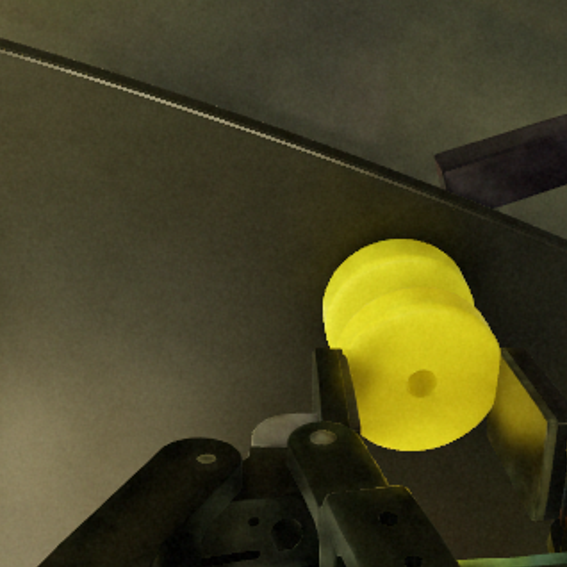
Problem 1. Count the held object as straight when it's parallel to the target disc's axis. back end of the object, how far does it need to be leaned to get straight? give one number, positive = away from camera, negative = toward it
+4°

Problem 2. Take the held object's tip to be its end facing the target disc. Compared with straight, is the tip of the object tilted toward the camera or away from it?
The tip is tilted 4° away from the camera.
